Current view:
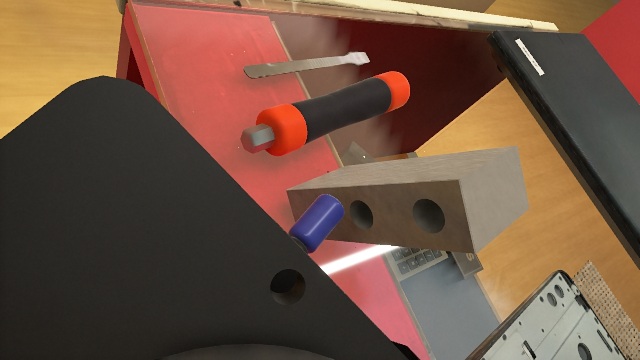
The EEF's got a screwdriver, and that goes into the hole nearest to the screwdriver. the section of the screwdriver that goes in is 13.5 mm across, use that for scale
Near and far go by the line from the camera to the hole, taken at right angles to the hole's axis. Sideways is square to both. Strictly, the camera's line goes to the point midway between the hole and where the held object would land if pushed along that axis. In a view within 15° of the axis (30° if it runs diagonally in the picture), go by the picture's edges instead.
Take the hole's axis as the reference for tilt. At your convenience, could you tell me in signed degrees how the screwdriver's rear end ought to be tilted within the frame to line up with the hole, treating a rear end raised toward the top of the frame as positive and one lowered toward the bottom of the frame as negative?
+21°
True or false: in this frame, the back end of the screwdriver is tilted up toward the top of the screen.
False
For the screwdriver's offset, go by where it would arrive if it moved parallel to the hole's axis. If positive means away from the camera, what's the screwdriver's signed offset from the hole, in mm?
-6 mm
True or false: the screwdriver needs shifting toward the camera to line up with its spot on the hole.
False
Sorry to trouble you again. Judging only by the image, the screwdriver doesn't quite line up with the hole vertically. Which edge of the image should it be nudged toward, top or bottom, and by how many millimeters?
Bottom, 10 mm
